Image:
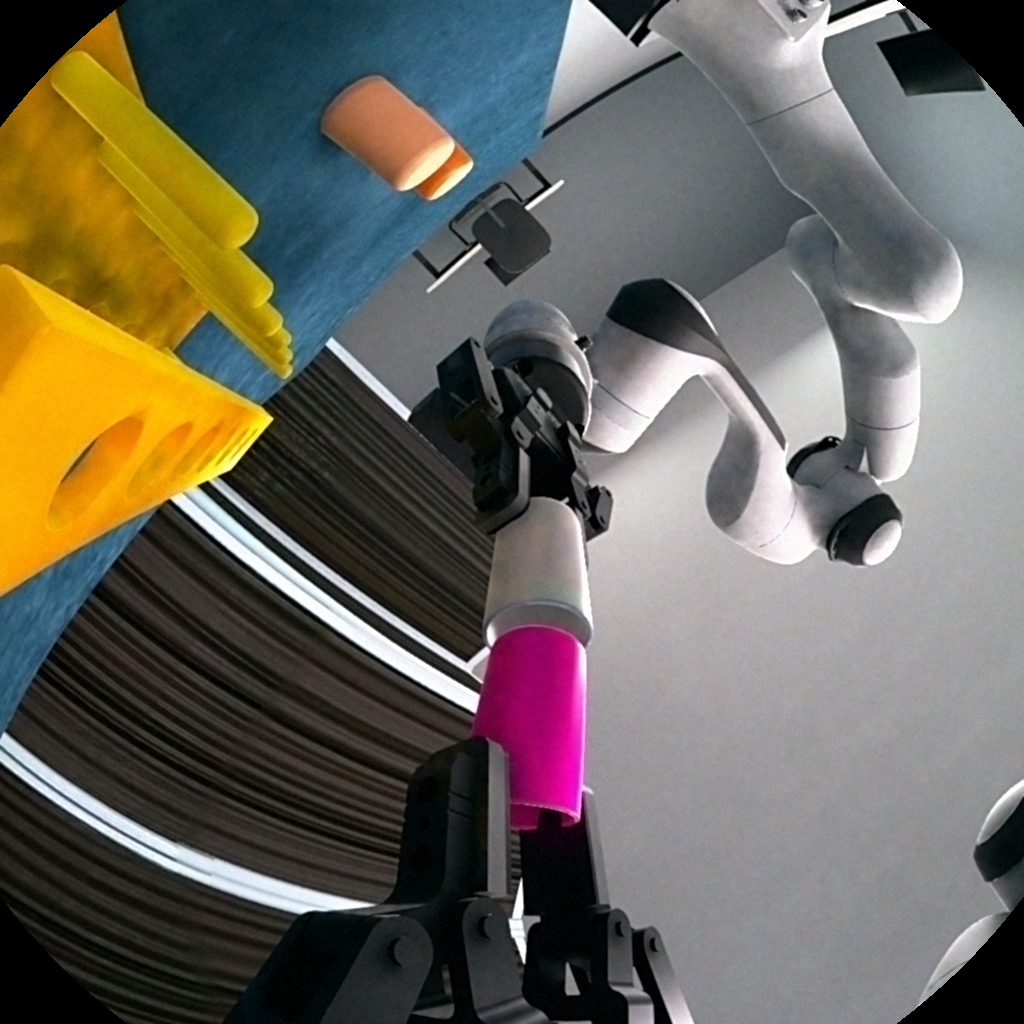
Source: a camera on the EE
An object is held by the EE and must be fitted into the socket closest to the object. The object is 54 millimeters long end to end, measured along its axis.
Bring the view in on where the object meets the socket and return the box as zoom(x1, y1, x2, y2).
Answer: zoom(330, 530, 650, 850)
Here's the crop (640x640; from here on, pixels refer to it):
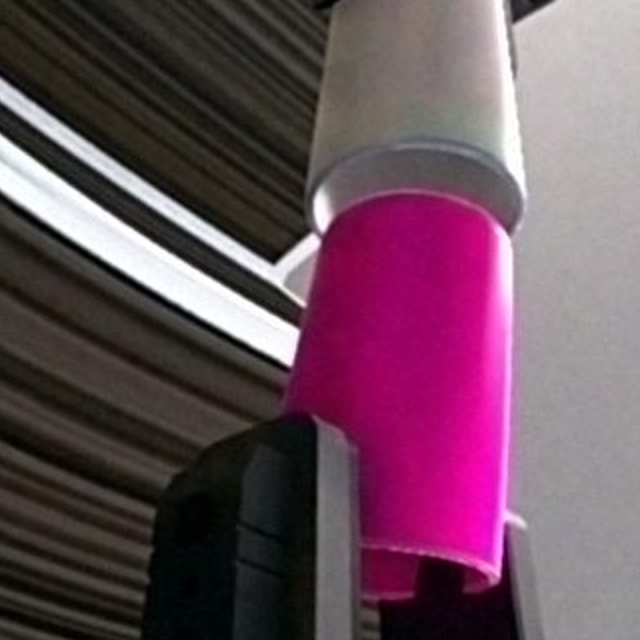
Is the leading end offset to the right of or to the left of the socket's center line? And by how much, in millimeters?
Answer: right, 0.3 mm
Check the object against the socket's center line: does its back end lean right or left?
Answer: left
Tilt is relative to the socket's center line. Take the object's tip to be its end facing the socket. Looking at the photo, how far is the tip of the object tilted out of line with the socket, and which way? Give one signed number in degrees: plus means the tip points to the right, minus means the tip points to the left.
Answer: 4°
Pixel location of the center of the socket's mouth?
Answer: (415, 214)
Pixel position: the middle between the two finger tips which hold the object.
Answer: (369, 531)
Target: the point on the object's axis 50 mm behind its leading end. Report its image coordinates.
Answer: (387, 545)
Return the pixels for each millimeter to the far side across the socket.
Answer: 3.6
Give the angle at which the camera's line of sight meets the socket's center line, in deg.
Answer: 53 degrees
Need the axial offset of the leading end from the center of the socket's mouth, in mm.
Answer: 5.6 mm
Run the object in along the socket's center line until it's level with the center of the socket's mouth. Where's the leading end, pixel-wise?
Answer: (417, 208)
